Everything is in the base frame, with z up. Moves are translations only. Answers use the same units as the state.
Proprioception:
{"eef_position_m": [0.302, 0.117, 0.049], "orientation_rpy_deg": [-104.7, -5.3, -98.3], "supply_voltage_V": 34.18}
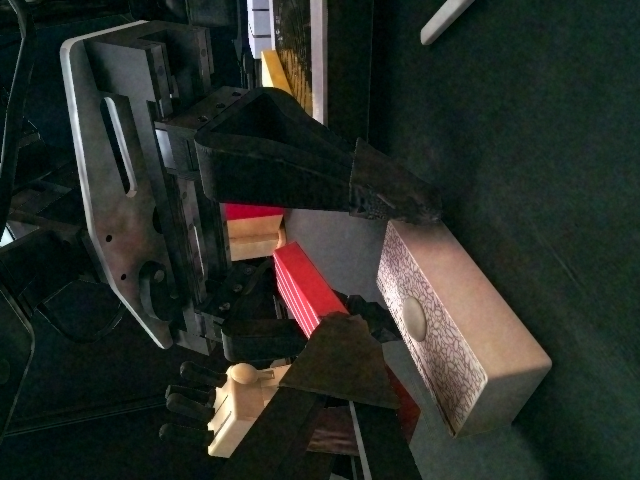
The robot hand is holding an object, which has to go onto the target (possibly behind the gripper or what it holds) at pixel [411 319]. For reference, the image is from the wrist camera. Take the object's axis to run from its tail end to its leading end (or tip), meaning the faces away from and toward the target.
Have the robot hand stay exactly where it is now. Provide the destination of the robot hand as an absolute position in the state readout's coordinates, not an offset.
[0.302, 0.117, 0.049]
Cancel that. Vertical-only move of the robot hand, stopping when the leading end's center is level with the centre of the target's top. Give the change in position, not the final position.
[0.000, 0.000, -0.023]
